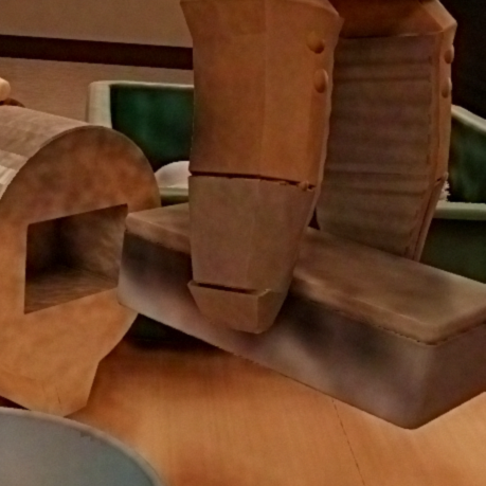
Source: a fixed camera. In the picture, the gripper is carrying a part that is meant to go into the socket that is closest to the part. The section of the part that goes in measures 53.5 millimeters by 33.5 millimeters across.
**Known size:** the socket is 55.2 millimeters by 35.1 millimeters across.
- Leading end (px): [165, 246]
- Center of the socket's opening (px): [77, 256]
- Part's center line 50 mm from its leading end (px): [273, 287]
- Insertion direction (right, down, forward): [-0.75, -0.25, 0.61]
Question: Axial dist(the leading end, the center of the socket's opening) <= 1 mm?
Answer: No
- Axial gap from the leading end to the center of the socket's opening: 34.3 mm
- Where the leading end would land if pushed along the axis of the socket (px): [98, 226]
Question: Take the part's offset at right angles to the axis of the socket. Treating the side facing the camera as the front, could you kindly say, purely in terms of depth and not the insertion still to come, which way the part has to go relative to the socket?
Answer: Toward the front
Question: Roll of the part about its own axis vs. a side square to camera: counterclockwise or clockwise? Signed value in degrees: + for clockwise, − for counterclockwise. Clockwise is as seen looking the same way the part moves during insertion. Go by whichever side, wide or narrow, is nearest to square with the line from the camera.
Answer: -22
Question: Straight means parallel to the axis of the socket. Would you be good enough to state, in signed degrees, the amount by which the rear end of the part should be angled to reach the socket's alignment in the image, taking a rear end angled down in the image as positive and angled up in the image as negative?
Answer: -3°
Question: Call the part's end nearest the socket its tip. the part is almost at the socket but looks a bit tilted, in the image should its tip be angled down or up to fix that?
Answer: its tip should be angled down.
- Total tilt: 3 deg
